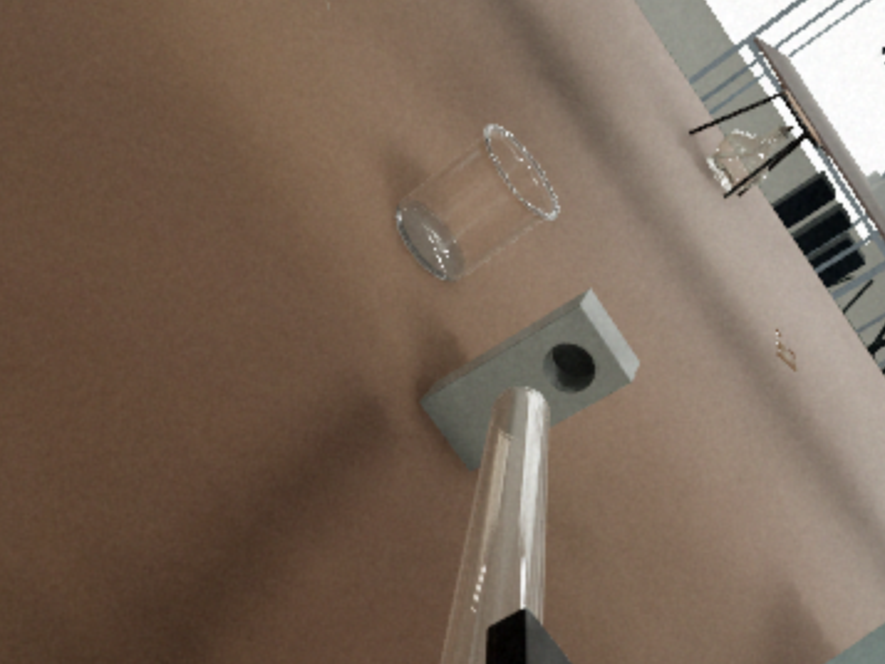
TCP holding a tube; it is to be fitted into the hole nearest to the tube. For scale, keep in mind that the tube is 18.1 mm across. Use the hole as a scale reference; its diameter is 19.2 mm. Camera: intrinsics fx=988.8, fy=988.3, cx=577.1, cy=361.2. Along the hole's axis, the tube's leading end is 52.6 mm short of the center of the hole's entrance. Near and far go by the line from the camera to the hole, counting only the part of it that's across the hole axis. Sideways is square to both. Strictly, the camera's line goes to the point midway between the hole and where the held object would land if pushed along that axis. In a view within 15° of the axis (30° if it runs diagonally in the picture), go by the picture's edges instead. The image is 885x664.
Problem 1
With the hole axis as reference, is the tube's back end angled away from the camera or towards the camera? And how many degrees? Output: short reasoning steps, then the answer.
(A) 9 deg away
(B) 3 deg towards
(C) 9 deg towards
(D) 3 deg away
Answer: If it were straight, the tube would be seen about 28° from end-on
It's seen about 19° from end-on
Its back end leans 28 - 19 = 9° towards the camera, so its leading end points away from the camera
Answer: C

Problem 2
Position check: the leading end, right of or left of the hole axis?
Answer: left
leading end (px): [520, 413]
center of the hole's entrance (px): [569, 368]
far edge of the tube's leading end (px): [507, 437]
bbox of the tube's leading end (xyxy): [491, 385, 549, 440]
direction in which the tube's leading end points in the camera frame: [-0.02, -0.28, 0.96]
